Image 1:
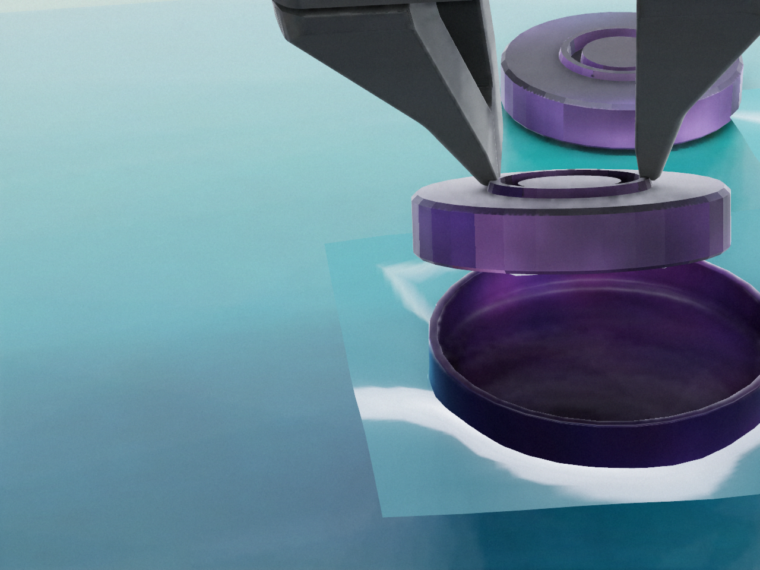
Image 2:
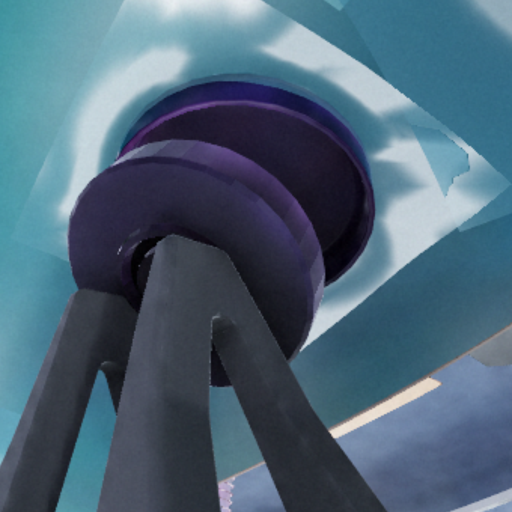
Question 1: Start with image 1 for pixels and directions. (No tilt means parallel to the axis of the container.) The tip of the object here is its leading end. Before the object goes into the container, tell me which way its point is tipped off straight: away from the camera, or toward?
Toward
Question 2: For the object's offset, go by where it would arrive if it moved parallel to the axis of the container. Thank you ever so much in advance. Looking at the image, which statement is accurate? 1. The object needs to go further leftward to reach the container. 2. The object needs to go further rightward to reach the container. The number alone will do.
2
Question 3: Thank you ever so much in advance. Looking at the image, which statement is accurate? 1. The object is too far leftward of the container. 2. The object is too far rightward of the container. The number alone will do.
1
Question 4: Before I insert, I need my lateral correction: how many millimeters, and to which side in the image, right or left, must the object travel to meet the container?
6 mm, right
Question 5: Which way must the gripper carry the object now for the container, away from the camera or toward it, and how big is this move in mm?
Toward the camera, 4 mm.
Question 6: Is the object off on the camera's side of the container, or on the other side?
the other side
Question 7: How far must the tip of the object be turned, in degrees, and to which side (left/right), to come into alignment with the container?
3 degrees, left
